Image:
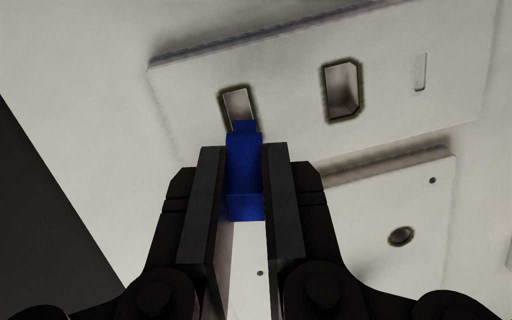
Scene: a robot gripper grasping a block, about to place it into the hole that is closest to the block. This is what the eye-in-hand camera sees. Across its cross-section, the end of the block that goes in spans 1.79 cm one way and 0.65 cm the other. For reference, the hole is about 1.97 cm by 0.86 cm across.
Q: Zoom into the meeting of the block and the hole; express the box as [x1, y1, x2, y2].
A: [160, 30, 360, 230]
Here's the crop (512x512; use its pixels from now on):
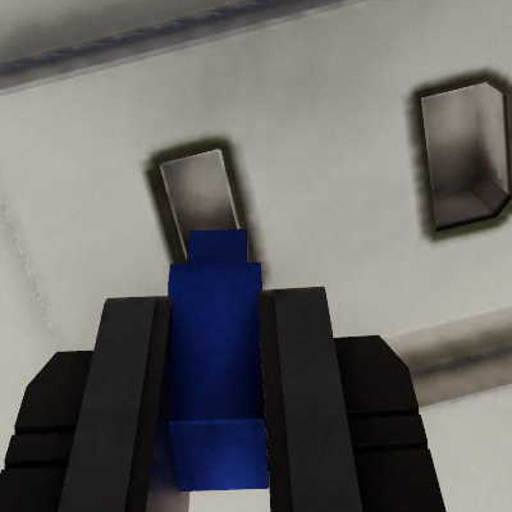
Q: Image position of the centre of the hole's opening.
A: (208, 224)
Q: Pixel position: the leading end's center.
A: (224, 294)
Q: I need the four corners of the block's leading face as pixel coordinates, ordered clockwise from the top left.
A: (189, 230), (246, 227), (255, 351), (203, 354)
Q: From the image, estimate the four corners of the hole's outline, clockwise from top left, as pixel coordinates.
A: (159, 165), (223, 149), (252, 278), (194, 293)
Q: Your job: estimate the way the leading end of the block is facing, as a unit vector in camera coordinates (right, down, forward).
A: [-0.01, -0.62, 0.79]
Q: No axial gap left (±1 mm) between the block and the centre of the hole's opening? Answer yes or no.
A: No
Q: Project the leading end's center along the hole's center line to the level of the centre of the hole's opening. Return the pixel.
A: (206, 224)
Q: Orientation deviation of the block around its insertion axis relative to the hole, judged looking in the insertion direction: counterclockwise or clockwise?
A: clockwise
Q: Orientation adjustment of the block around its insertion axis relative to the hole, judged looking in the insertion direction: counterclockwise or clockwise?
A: counterclockwise
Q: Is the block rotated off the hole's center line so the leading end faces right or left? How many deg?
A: 9° right
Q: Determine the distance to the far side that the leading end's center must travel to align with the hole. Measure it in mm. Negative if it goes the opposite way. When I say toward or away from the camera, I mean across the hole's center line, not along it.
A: 0.1
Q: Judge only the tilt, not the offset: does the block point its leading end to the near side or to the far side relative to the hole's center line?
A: Near side
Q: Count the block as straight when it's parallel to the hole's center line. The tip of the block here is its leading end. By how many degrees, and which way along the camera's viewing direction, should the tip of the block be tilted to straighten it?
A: 6° away from the camera
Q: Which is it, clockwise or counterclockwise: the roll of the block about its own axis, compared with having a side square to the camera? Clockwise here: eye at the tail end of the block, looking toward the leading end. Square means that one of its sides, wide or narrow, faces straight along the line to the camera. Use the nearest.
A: Counterclockwise
